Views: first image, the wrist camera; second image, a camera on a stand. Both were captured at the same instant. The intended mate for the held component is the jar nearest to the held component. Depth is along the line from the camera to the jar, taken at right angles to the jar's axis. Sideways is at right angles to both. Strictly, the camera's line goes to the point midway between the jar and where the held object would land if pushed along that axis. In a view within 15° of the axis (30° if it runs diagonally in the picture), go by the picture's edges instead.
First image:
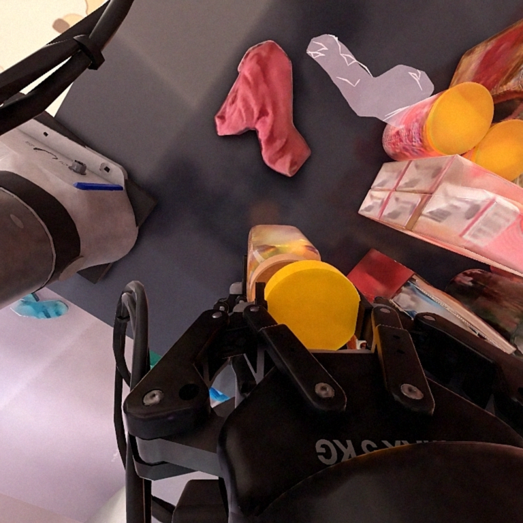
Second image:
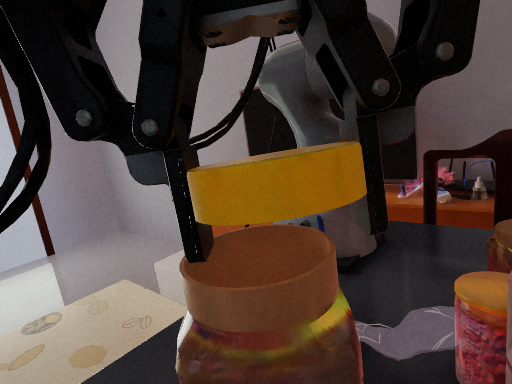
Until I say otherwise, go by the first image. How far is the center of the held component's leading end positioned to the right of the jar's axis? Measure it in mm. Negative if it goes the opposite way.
10
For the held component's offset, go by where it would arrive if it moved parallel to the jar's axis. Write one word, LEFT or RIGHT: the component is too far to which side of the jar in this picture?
RIGHT
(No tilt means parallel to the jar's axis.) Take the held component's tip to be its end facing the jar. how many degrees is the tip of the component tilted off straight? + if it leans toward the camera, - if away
-4.0°
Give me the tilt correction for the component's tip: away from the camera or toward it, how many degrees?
Toward the camera, 4.0°
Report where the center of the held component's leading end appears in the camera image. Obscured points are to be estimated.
[306, 303]
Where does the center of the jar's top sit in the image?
[287, 295]
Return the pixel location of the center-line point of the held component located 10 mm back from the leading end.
[310, 311]
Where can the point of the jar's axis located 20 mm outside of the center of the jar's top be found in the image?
[292, 310]
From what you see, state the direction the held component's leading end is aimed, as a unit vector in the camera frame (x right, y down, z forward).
[-0.01, -0.28, 0.96]
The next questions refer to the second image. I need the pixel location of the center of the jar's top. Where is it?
[256, 249]
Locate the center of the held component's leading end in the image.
[278, 200]
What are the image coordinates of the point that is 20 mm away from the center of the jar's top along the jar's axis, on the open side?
[248, 194]
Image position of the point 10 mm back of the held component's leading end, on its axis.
[273, 172]
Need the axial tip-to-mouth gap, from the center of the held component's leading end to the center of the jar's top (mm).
16 mm
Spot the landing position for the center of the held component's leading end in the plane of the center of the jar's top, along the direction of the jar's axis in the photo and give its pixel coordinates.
[283, 243]
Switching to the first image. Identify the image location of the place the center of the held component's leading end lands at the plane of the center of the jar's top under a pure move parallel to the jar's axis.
[301, 292]
